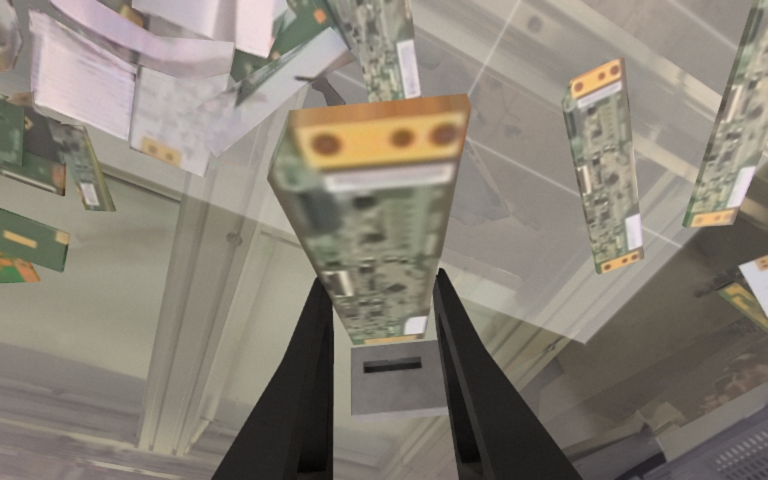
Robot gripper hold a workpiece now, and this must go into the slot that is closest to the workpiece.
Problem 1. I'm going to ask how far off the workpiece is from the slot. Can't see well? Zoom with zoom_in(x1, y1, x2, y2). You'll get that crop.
zoom_in(230, 50, 630, 450)
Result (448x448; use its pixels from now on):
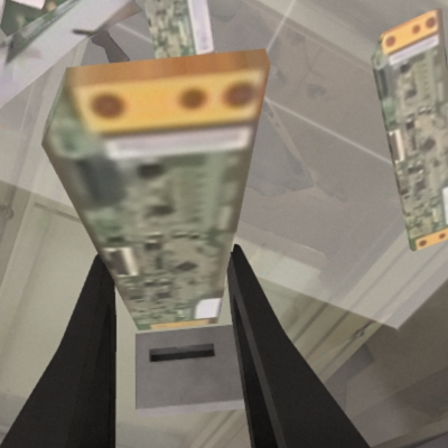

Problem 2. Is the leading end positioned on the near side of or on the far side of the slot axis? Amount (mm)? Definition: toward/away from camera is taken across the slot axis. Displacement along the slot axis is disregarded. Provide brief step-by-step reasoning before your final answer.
Leading end at (177, 323), slot at (181, 352)
Gap along the axis ≈ 82.1 mm
Pushed straight in, it lands at (184, 368)
Its miss has a component of 15.8 px to the near side
Scale that way ≈ 1.47 px/mm
Offset = 15.8 / 1.47 = 10.7 mm
Final answer: Near side, 10.7 mm

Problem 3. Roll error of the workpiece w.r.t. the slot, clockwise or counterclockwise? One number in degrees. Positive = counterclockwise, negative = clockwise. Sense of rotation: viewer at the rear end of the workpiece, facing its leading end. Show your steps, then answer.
Across its leading end, its midline runs from (138, 327) to (217, 319)
Matched to the slot, that would run from (138, 327) to (217, 320)
So it's rolled about 0°
Final answer: 0

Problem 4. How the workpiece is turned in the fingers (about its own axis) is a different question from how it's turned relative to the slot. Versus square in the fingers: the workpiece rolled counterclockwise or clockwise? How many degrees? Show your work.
Across its leading end, its midline runs from (138, 327) to (217, 319)
Square in the fingers, that would run from (138, 326) to (217, 320)
So it's rolled about 1° counterclockwise
Final answer: Counterclockwise, 1 degree

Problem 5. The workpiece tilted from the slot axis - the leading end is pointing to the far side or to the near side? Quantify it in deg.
Far side, 8 degrees

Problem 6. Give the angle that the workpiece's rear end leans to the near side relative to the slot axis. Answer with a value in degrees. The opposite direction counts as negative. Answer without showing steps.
8

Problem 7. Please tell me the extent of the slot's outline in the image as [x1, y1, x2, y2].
[149, 343, 215, 362]

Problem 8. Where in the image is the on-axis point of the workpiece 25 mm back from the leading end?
(175, 310)

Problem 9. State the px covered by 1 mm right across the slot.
1.4

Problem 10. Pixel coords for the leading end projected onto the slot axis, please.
(174, 304)

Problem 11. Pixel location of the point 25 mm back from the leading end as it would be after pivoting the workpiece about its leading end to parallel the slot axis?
(174, 303)
